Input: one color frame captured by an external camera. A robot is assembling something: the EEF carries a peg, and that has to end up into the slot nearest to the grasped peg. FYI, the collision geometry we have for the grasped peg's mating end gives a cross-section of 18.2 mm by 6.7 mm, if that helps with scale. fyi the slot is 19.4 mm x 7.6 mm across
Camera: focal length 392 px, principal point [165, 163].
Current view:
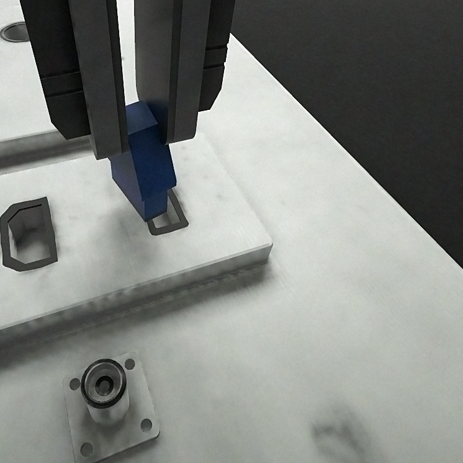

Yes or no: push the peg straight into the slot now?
No. Roll the peg 13° clockwise, as seen from its upper end. Move the peg 5 mm right and 5 mm farther from the camera. Then push it straight in.
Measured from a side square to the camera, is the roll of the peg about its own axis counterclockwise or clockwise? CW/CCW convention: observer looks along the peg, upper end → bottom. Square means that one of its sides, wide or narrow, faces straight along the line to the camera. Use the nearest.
Counterclockwise
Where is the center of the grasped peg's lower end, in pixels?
[138, 194]
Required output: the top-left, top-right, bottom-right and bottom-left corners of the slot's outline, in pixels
[135, 179], [159, 173], [181, 221], [155, 228]
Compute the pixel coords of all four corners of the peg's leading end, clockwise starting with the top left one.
[112, 178], [132, 169], [167, 211], [145, 222]
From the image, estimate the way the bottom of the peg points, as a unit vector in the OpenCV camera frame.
[-0.02, 0.72, 0.69]
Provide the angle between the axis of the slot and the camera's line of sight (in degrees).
40°
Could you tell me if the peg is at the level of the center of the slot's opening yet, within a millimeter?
No
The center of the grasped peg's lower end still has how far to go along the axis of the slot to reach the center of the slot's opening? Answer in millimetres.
8 mm
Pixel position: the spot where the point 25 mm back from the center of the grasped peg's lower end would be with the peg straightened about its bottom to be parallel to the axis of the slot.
[136, 121]
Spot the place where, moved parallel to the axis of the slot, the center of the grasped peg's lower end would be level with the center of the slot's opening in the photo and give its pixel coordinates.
[139, 211]
